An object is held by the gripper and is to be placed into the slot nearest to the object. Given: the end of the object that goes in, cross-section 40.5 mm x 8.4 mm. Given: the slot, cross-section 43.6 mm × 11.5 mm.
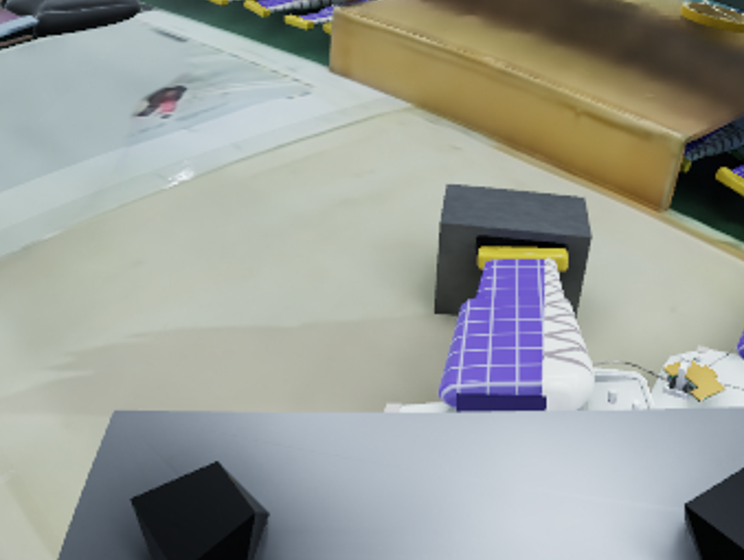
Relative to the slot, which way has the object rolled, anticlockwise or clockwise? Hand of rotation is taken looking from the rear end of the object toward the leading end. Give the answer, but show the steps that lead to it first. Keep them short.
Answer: Across its leading end, its midline runs from (479, 253) to (566, 255)
Matched to the slot, that would run from (479, 250) to (565, 259)
So it's rolled about 5° anticlockwise
Final answer: anticlockwise
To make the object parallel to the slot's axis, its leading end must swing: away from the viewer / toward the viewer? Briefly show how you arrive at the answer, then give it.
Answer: Leading end at (522, 254)
50 mm back along its center line: (523, 304)
If it were straight, that would be at (524, 317)
The difference has a component of 12.9 px toward the viewer
At about 2.02 px/mm, that's 12.9 / 2.02 = 6.4 mm
Its rear end leans asin(6.4 / 50) = 7° that way, so its leading end points away from the viewer
Final answer: toward
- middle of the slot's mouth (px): (521, 250)
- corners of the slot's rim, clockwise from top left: (475, 234), (569, 244), (566, 265), (473, 256)
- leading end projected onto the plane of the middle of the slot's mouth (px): (522, 251)
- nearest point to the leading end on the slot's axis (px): (521, 253)
